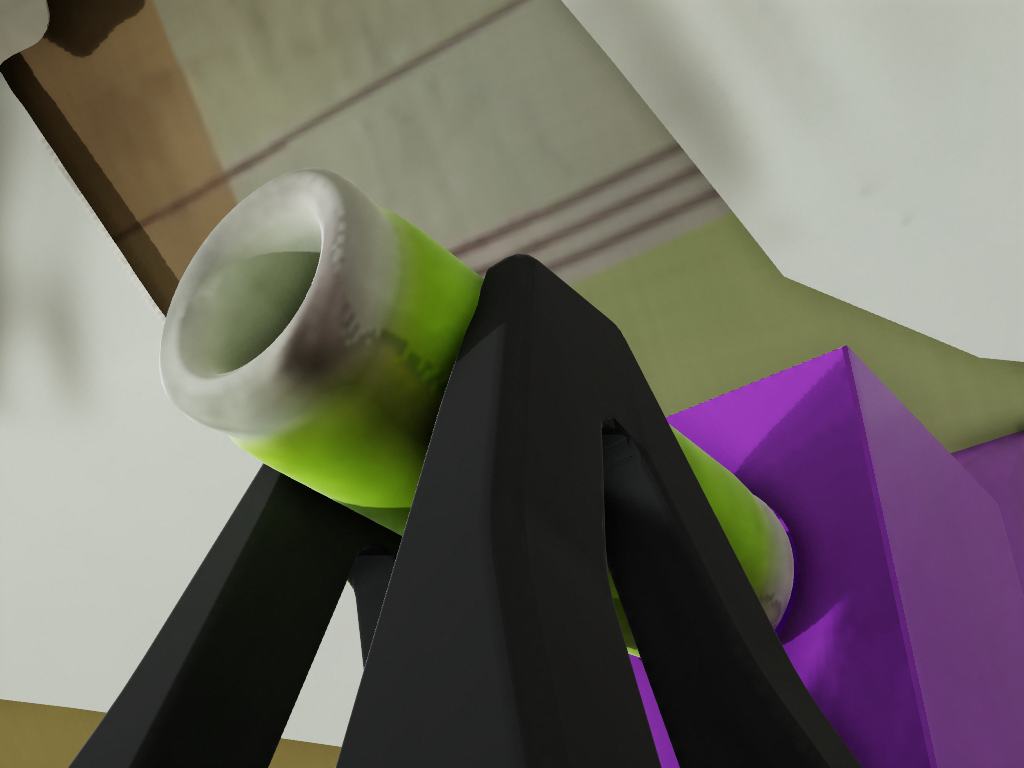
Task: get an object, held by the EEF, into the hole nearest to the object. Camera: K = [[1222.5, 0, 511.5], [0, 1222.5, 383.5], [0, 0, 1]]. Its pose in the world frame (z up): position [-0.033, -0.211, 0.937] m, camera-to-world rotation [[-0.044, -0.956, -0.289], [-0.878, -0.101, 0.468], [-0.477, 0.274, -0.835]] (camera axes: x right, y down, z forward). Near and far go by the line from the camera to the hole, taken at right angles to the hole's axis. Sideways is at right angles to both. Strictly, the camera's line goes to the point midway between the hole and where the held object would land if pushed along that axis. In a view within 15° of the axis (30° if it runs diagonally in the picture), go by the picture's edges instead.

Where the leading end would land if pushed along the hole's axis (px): (723, 591)
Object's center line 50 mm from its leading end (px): (391, 377)
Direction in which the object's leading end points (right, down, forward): [0.61, 0.43, 0.66]

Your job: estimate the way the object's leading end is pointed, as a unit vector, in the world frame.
[-0.63, -0.27, -0.73]
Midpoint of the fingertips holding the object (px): (459, 355)

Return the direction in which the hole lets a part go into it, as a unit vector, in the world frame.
[-0.63, -0.27, -0.73]
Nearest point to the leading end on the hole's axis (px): (691, 575)
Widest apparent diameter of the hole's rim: 203 px
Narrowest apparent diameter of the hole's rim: 168 px
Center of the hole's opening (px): (705, 584)

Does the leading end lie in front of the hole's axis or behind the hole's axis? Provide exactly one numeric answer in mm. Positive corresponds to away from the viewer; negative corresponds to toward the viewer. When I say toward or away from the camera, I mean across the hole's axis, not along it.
-3

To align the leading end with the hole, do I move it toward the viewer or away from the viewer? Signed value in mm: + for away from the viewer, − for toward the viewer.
3
